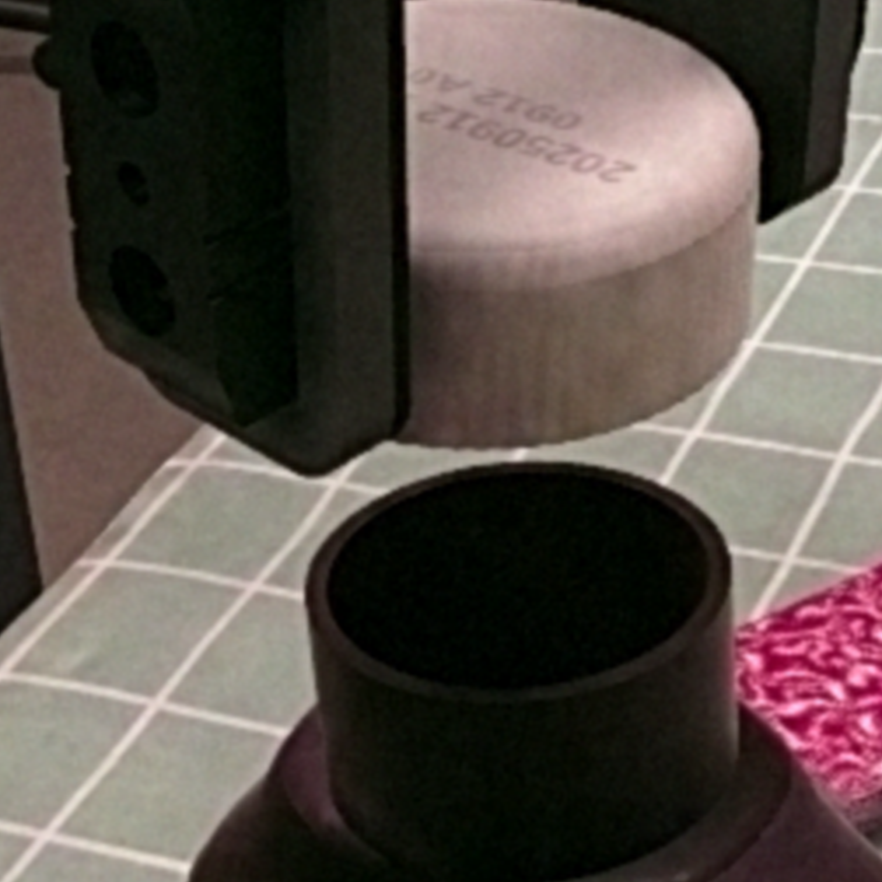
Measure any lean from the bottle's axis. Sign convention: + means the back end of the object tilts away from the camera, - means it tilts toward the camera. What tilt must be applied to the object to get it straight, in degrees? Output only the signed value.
+4
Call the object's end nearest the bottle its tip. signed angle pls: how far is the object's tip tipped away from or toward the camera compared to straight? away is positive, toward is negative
+4°
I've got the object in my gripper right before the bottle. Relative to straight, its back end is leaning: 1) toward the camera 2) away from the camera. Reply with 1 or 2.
1
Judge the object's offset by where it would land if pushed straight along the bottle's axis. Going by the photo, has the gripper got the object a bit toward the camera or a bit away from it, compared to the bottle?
A bit toward the camera, 1.1 mm.
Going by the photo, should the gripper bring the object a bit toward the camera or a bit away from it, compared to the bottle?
A bit away from the camera, 1.1 mm.
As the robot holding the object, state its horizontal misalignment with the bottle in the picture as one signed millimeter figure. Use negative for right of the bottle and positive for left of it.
+1.5 mm
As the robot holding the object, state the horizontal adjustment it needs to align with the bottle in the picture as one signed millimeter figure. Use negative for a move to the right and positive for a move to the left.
-1.5 mm
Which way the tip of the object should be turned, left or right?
It should be turned to the right.
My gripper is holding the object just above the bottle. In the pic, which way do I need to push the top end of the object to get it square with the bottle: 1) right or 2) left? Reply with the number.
2
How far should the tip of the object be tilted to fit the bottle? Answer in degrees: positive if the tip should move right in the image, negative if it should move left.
+4°
